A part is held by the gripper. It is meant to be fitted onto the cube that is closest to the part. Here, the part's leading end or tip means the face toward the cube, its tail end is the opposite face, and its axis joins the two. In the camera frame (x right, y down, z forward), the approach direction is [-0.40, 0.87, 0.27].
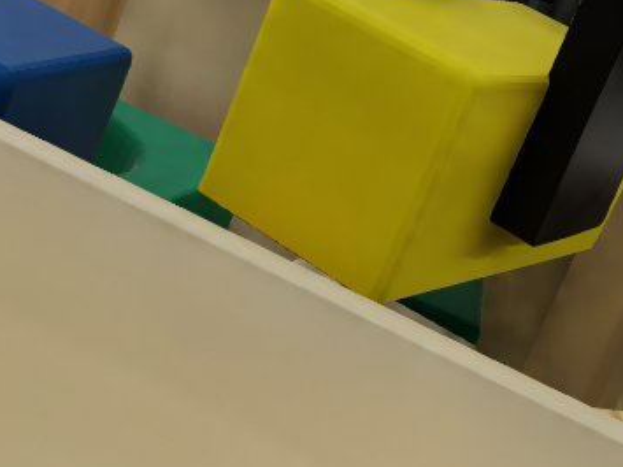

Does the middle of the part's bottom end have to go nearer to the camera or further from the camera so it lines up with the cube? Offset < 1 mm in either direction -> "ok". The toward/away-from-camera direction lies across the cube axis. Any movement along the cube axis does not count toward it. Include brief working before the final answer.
Leading end at x=415, y=223, cube at x=353, y=319
Gap along the axis ≈ 17.2 mm
Pushed straight on, it lands at x=366, y=333
Its miss has a component of 7.4 px nearer to the camera
Scale that way ≈ 2.66 px/mm
Offset = 7.4 / 2.66 = 2.8 mm
So: Further
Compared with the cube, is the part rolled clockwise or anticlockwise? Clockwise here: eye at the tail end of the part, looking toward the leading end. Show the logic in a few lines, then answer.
Across its leading end, its midline runs from x=333, y=173 to x=501, y=276
Matched to the cube, that would run from x=324, y=175 to x=508, y=273
So it's rolled about 9° clockwise
So: Clockwise
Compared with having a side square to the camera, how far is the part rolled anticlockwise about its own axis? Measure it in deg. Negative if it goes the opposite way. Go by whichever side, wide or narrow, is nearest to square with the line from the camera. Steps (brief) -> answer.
Across its leading end, its midline runs from x=333, y=173 to x=501, y=276
Square to the camera, that would run from x=314, y=181 to x=514, y=264
So it's rolled about 26° clockwise
So: -26
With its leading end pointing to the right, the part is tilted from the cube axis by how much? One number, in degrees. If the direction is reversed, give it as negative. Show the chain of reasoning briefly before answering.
Leading end at x=415, y=223
20 mm back along its center line: x=470, y=88
If it were straight, that would be at x=474, y=88
The difference has a component of 3.2 px to the left
At about 7.7 px/mm, that's 3.2 / 7.7 = 0.4 mm
Its tail end leans asin(0.4 / 20) = 1° that way, so its leading end points to the right
So: +1
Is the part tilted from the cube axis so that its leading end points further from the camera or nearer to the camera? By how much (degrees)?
2° further
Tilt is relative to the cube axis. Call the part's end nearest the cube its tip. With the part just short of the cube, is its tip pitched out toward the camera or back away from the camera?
Back away from the camera
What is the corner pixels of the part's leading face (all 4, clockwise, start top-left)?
x=191, y=189, x=441, y=161, x=593, y=250, x=377, y=310
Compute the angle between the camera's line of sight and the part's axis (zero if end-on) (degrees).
71
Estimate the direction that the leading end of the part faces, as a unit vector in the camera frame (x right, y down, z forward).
[-0.38, 0.87, 0.31]
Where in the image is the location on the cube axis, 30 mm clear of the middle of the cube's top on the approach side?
x=437, y=126
